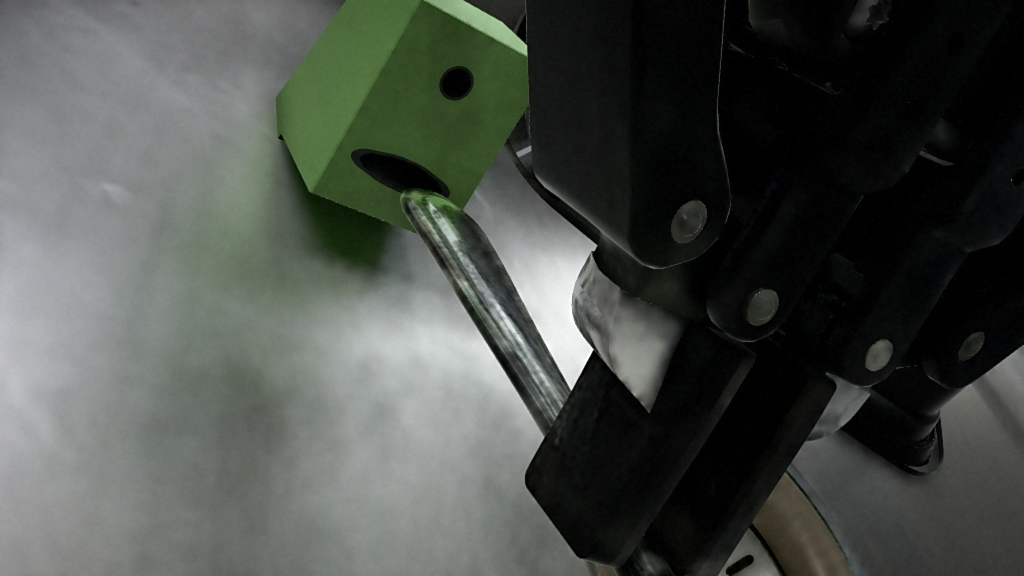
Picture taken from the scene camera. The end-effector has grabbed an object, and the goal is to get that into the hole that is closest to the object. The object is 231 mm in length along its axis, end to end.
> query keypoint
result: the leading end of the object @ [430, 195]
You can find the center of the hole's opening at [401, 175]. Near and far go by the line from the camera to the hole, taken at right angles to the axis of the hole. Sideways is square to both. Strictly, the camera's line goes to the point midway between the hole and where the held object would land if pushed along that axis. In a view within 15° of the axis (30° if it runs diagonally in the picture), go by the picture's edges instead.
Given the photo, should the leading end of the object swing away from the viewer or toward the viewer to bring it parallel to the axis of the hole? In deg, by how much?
Away, 2°
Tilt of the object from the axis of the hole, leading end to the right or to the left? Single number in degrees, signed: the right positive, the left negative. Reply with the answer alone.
2
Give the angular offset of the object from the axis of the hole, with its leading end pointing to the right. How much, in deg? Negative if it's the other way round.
2
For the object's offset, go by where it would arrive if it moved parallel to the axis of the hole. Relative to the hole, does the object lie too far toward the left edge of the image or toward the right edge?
It lies too far toward the right edge.
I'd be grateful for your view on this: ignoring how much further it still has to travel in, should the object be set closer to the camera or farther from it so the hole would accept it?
farther
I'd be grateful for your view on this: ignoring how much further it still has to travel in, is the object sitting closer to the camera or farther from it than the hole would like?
closer
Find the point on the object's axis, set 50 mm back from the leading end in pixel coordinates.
[508, 330]
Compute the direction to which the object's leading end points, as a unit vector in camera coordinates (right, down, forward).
[-0.35, -0.57, 0.74]
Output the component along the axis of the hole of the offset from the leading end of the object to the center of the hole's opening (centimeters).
1.6 cm
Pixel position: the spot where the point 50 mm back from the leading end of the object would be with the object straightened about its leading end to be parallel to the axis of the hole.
[512, 318]
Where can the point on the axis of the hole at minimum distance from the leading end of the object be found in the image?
[422, 206]
